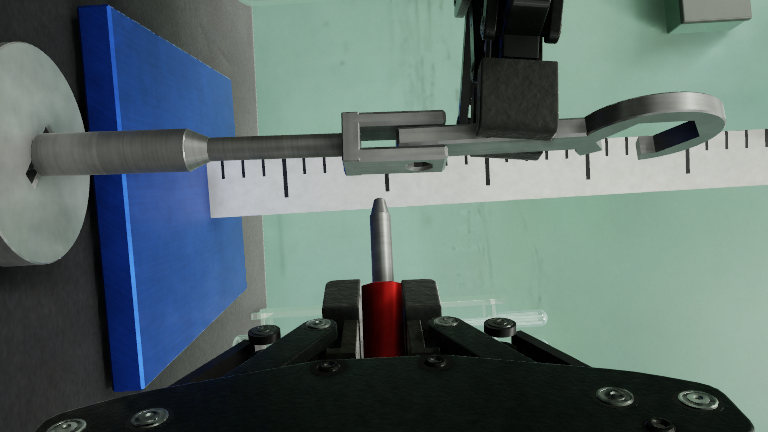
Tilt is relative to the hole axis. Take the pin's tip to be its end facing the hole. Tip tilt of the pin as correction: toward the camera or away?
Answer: As correction, the tip should be tilted 6.3° toward the camera.

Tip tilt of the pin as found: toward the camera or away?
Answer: As found, the tip is tilted 6.3° away from the camera.

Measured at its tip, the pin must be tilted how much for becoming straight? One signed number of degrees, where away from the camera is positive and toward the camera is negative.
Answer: -6.3°

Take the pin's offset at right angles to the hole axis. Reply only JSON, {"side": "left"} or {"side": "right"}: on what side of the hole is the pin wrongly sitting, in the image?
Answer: {"side": "left"}

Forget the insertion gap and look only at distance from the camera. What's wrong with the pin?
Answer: Too close to the camera.

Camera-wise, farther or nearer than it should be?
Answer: Nearer
